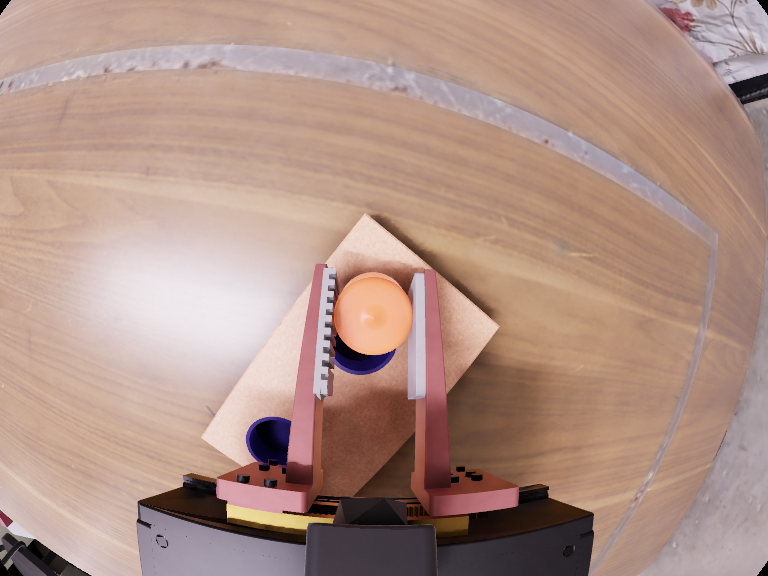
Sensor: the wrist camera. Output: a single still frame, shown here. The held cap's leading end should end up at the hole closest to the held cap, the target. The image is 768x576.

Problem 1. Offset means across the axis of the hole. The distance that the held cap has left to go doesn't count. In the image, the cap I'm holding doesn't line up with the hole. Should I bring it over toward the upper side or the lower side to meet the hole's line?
lower
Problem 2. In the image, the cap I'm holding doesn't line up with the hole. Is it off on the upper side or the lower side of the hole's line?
upper
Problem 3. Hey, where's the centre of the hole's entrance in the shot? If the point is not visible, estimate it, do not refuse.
(361, 340)
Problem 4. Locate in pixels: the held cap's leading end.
(372, 305)
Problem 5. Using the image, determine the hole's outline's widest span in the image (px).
65
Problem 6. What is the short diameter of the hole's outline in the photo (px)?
62
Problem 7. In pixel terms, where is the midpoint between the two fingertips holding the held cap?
(374, 280)
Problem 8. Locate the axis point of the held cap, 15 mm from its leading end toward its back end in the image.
(373, 312)
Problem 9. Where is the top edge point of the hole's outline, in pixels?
(361, 308)
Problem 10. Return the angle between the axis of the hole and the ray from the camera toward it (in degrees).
15
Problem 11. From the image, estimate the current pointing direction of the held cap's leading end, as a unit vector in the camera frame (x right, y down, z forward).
[-0.04, -0.10, 0.99]
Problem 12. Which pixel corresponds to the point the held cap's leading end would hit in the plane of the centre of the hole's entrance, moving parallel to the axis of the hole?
(371, 304)
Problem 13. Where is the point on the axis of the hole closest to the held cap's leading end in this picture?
(362, 343)
